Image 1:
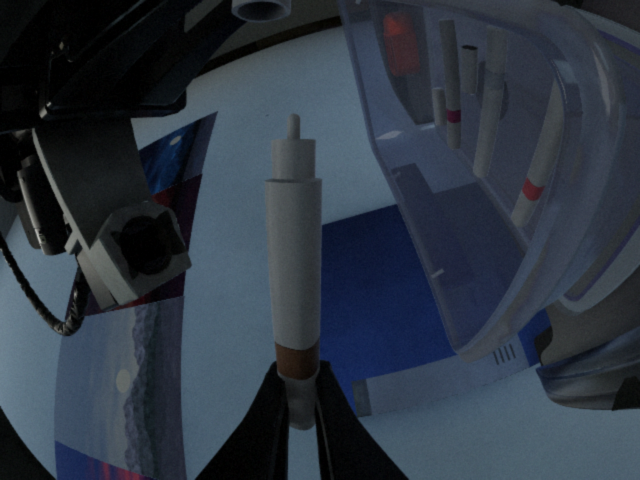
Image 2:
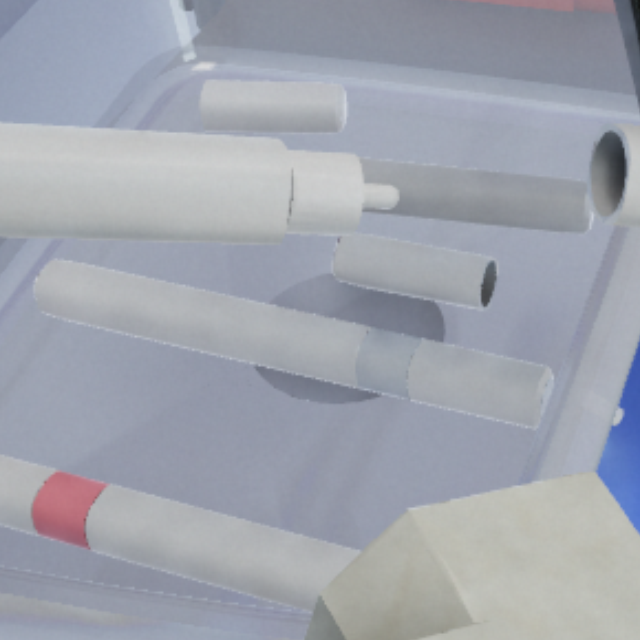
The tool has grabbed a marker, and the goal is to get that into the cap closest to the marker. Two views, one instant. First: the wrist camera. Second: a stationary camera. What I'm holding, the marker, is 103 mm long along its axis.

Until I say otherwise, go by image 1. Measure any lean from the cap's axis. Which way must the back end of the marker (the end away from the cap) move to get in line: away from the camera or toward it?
Away from the camera

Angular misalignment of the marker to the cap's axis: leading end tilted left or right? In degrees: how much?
1° right
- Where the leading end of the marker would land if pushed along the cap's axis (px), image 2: (585, 208)

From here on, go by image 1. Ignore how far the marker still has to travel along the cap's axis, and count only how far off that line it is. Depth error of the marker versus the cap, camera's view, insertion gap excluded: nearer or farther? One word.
farther

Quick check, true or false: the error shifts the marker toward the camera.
False
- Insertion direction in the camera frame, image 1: [0.01, -0.94, -0.35]
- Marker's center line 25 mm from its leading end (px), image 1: (294, 217)
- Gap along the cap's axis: 25.7 mm
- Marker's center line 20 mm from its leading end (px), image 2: (242, 190)

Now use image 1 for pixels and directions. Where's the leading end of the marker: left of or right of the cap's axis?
Right

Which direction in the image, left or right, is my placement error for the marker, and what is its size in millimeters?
Right, 8.0 mm
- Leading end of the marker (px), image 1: (294, 113)
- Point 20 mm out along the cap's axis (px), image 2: (460, 163)
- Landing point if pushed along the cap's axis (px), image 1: (295, 13)
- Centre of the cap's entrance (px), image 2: (608, 173)
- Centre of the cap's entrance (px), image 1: (261, 11)
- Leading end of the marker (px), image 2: (398, 197)
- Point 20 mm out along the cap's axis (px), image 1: (259, 89)

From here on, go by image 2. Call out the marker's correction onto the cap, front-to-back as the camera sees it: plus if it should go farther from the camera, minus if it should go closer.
-6.6 mm

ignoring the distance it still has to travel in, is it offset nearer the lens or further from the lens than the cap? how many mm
further from the lens, 6.6 mm
